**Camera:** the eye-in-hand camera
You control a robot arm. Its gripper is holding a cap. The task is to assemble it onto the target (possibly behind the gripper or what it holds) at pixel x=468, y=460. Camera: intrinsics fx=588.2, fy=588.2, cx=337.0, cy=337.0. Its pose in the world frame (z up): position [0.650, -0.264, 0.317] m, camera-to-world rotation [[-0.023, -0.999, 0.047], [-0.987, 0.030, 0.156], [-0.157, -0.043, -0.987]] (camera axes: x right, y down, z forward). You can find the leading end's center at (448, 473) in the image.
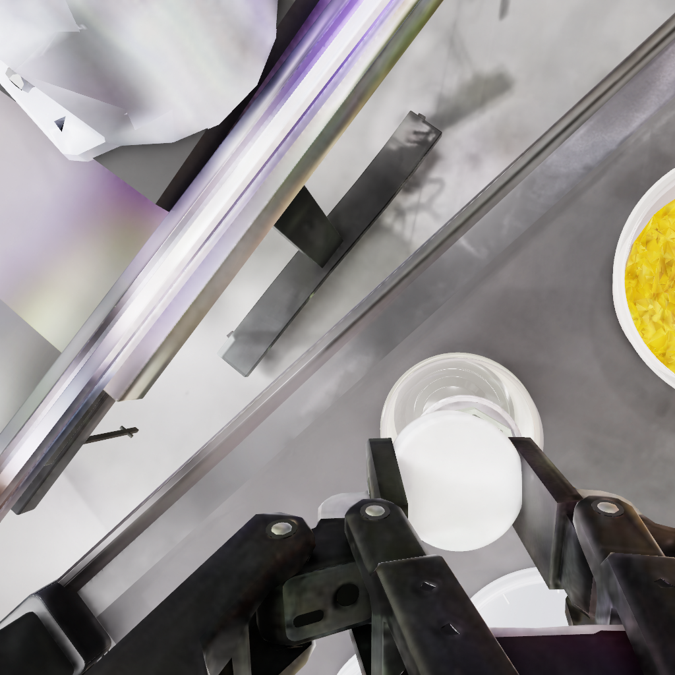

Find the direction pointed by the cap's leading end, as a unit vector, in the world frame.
[-0.03, 0.14, -0.99]
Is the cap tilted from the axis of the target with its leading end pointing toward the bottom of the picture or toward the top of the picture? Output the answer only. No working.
down
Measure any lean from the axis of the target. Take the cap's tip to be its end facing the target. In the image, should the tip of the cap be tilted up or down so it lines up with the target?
up
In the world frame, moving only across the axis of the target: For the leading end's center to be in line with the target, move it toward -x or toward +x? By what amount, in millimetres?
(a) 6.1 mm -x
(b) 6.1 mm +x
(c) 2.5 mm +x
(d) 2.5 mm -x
c
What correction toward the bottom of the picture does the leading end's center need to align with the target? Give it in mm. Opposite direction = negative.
-2.6
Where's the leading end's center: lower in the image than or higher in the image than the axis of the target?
lower
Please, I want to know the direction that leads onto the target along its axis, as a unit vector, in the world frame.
[0.00, 0.00, -1.00]
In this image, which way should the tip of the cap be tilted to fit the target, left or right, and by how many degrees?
Right, 8 degrees
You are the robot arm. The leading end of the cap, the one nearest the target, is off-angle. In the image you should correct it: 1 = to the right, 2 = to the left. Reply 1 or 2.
1
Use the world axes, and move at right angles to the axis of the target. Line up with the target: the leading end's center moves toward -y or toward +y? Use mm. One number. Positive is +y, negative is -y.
-5.8
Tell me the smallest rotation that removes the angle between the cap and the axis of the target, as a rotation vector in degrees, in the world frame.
[-8, -2, 0]
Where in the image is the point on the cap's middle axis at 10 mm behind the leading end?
(455, 479)
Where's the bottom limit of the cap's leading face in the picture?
(449, 538)
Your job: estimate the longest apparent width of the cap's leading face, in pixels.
129 px
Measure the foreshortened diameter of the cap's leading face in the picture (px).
125 px
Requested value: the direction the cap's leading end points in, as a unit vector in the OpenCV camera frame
[0.01, 0.08, 1.00]
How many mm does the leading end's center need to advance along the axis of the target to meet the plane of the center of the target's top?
Unclear from nearly end-on: about 0 to 15 mm. A look from the side would help.
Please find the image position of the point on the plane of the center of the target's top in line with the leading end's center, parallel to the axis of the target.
(447, 469)
